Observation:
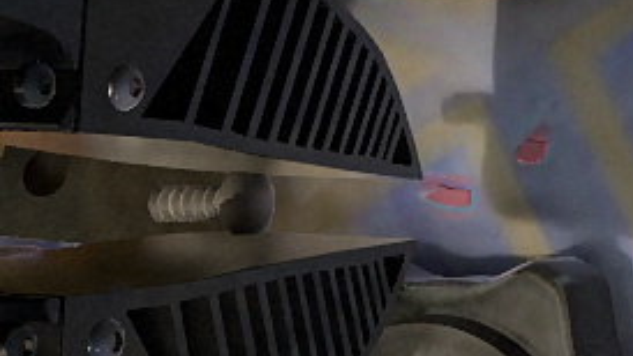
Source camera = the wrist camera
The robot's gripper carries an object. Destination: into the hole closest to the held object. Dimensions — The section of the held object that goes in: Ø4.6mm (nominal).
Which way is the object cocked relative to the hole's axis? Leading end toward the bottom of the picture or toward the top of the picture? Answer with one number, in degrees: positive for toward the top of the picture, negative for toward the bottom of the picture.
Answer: -15
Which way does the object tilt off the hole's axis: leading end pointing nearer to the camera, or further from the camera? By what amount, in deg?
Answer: 4 degrees nearer
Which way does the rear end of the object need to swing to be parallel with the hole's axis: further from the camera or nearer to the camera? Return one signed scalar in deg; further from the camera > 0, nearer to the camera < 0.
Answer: -4
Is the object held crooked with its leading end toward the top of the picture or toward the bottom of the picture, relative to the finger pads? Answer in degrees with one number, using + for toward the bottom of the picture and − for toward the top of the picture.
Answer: 4
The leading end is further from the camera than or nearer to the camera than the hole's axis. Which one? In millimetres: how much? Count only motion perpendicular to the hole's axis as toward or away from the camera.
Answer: 0.9 mm nearer
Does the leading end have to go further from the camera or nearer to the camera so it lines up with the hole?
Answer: further
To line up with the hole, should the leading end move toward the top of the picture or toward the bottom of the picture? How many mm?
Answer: 0.1 mm down
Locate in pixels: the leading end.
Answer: (148, 204)
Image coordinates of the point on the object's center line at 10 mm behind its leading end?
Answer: (218, 202)
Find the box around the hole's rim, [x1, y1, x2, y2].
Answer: [23, 149, 67, 196]
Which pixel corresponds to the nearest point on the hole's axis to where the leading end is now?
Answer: (153, 206)
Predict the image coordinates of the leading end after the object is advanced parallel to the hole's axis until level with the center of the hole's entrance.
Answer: (40, 170)
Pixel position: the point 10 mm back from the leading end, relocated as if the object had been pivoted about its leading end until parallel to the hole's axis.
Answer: (208, 222)
